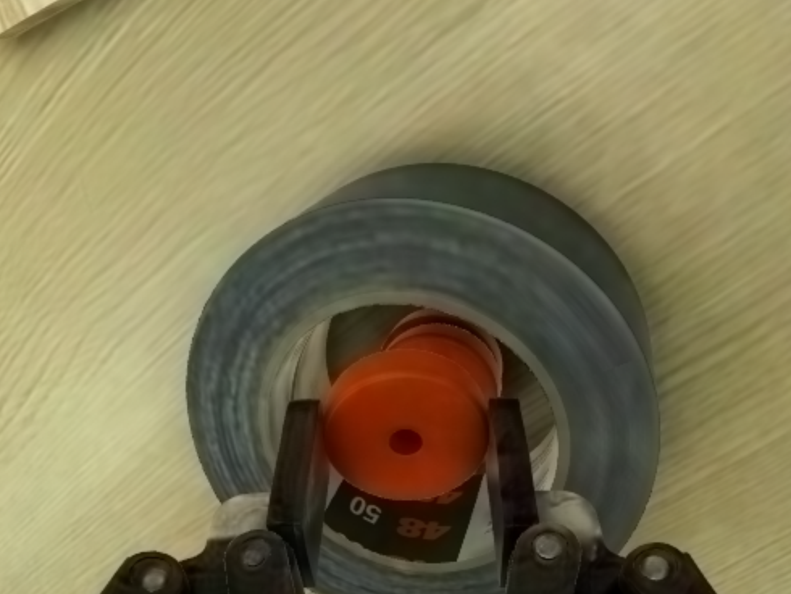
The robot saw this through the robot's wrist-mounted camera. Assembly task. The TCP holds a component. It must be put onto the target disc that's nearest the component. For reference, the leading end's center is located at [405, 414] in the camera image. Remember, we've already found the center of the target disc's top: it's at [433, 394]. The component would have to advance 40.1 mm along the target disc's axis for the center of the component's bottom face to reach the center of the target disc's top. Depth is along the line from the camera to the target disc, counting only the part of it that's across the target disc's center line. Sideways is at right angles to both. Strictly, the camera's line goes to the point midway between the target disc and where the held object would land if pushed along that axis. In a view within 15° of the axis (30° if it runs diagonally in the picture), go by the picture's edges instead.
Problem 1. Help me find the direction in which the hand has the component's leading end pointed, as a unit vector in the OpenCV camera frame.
[-0.01, -0.60, 0.80]

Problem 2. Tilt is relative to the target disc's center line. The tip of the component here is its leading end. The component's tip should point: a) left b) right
b

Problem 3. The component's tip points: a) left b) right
a

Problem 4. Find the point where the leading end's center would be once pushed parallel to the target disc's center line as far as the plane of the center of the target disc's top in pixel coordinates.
[441, 348]

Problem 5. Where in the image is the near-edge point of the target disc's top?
[460, 342]

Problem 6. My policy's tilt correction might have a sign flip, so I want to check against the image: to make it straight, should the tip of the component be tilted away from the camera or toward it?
The tip should be tilted away from the camera.

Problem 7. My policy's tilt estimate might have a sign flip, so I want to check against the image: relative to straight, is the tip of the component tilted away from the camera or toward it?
The tip is tilted toward the camera.

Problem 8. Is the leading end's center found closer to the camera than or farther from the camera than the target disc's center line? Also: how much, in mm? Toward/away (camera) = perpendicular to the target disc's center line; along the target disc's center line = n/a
14.1 mm closer

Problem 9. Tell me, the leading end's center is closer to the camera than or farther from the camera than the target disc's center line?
closer

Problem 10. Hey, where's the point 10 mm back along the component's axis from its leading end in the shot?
[405, 441]
